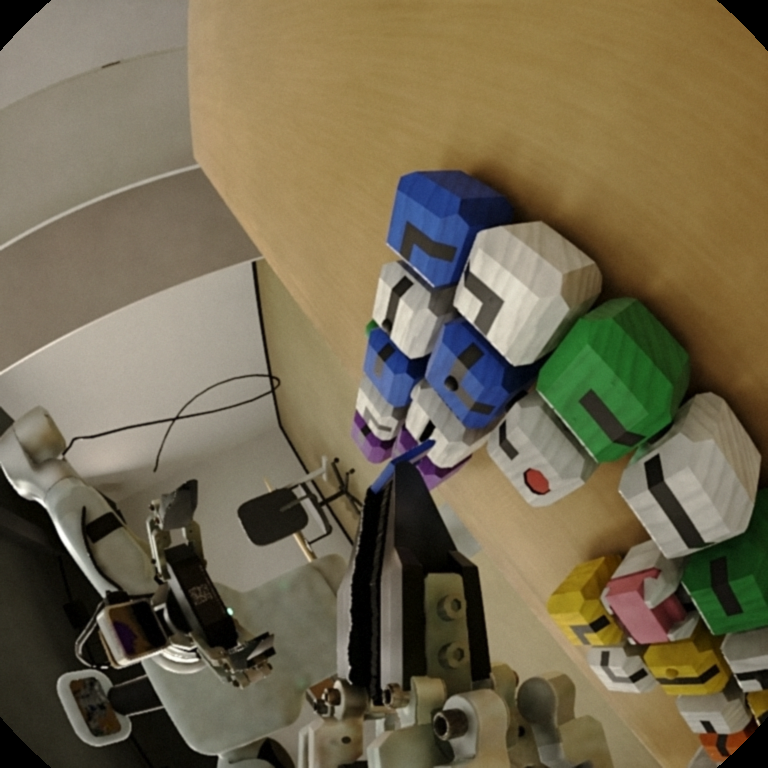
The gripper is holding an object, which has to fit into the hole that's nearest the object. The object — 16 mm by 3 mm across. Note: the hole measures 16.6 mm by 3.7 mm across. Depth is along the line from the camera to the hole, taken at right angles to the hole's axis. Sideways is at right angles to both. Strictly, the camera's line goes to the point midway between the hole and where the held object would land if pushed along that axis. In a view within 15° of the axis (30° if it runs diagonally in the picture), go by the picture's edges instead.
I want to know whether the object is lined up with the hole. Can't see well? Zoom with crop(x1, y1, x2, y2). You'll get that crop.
crop(350, 340, 510, 500)
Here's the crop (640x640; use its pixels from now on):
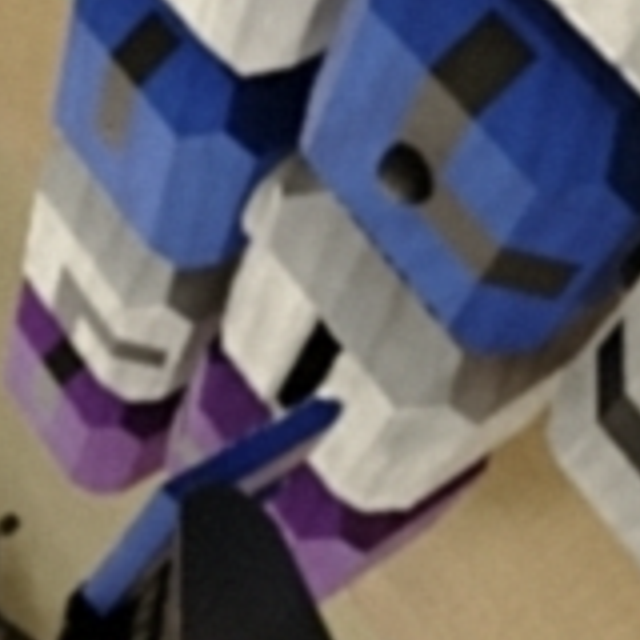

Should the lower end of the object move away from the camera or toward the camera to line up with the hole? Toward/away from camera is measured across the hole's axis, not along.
away

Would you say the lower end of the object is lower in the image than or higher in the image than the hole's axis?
lower

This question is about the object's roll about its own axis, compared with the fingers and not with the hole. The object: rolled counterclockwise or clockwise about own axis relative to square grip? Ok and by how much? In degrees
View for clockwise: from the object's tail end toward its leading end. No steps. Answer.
0.9 deg counterclockwise

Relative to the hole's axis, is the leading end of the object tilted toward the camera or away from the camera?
away

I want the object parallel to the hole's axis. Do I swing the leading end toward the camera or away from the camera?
toward

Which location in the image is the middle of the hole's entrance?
[303, 375]

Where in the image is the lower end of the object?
[303, 449]

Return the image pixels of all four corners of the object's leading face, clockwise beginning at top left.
[338, 388], [354, 406], [271, 505], [256, 488]

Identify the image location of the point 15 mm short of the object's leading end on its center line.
[191, 517]

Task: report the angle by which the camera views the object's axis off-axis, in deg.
43.9

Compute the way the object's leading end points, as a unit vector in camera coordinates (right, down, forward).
[0.68, -0.23, 0.70]

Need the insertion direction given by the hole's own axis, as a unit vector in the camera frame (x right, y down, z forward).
[0.81, -0.38, 0.44]

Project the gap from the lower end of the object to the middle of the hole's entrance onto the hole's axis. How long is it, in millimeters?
6.5 mm

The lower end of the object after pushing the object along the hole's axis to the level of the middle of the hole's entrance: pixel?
[359, 414]

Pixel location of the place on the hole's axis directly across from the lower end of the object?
[248, 407]
